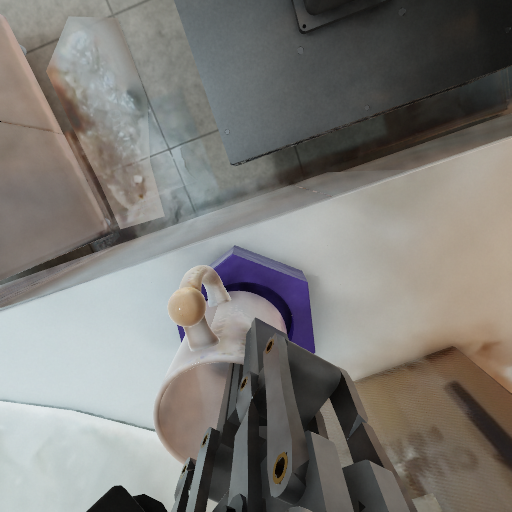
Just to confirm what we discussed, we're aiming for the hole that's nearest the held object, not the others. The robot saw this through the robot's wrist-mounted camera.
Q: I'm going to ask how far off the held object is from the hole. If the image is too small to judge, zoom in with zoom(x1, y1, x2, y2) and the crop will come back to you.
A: zoom(140, 220, 340, 420)
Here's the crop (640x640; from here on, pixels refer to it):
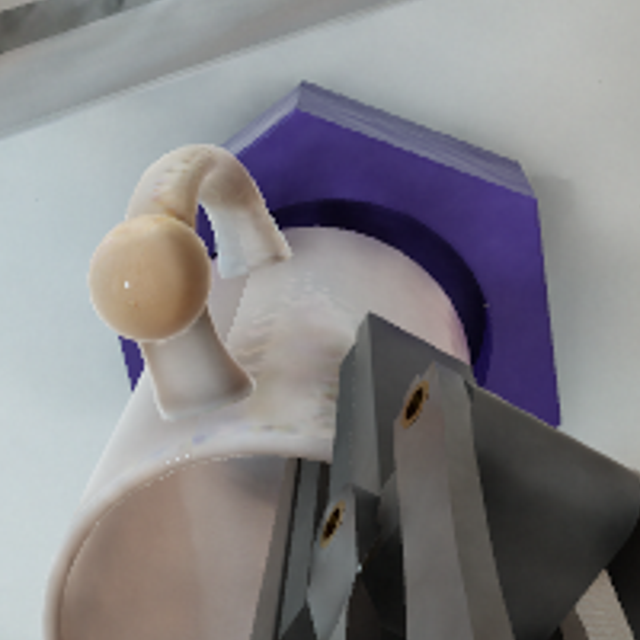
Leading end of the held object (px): (316, 363)
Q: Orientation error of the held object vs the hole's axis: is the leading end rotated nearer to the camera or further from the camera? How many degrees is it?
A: 0 deg
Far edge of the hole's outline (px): (324, 479)
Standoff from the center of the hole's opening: 5 mm
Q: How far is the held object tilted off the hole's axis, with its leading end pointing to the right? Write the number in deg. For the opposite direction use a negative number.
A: 1
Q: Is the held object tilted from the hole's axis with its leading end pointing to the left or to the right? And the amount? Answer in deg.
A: Right, 1 deg
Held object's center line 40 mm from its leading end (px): (303, 452)
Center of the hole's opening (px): (336, 345)
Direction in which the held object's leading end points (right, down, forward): [0.02, -0.26, 0.97]
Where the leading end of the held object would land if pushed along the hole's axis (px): (317, 354)
